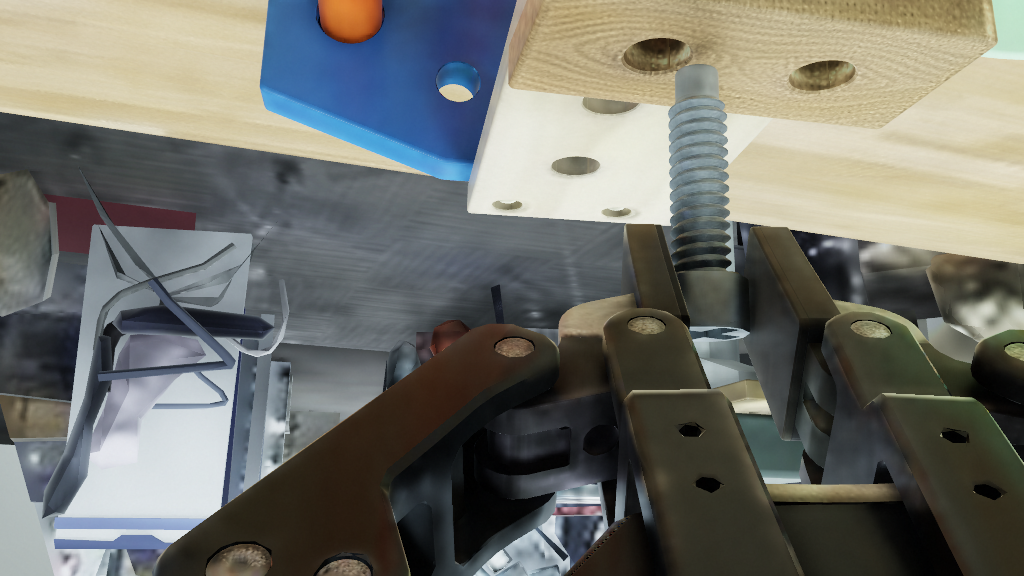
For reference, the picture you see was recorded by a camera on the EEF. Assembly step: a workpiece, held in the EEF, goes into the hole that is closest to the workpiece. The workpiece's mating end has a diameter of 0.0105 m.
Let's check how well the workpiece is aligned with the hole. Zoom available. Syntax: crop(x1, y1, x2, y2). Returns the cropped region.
crop(490, 0, 810, 320)
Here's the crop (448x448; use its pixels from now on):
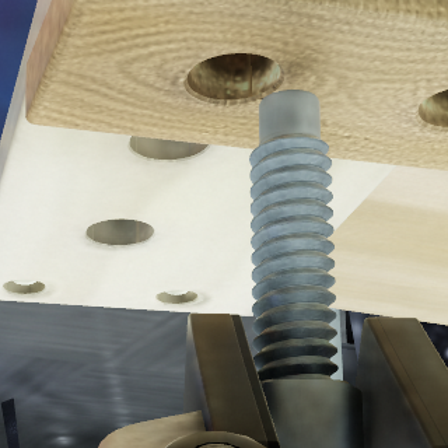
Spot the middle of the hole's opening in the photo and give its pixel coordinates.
(233, 79)
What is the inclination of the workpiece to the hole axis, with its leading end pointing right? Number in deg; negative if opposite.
1
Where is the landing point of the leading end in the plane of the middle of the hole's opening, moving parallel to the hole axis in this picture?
(287, 73)
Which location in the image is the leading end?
(289, 101)
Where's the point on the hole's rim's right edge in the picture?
(281, 75)
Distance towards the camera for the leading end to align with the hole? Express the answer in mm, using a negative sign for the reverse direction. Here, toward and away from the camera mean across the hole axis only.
-0.5
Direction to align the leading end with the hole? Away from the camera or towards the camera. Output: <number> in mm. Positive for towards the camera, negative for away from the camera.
-0.5
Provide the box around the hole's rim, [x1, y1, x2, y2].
[186, 55, 280, 102]
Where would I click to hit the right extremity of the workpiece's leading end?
(319, 99)
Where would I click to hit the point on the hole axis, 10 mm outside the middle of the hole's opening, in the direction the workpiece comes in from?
(235, 143)
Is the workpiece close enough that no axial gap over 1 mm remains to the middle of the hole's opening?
no
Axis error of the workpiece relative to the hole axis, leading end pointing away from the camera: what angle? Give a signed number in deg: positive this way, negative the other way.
-3
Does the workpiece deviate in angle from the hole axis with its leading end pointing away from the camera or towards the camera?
towards
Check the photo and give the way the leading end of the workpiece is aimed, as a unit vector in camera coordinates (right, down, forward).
[0.02, -0.98, 0.21]
